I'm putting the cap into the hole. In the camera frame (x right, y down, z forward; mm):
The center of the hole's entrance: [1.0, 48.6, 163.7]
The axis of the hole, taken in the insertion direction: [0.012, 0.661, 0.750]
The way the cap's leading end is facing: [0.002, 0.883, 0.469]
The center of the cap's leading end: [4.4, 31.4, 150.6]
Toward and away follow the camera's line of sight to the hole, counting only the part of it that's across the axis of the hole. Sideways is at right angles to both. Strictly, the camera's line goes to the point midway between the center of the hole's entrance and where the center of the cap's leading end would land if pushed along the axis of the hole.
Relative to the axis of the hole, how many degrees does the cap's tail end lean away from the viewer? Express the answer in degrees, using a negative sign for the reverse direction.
21

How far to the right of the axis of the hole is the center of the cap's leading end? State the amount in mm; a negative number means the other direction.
3.5

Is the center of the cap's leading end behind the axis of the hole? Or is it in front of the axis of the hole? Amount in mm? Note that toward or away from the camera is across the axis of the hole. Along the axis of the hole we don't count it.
4.2 mm behind

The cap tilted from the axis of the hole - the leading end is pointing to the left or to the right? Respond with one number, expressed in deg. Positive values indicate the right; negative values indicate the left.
0
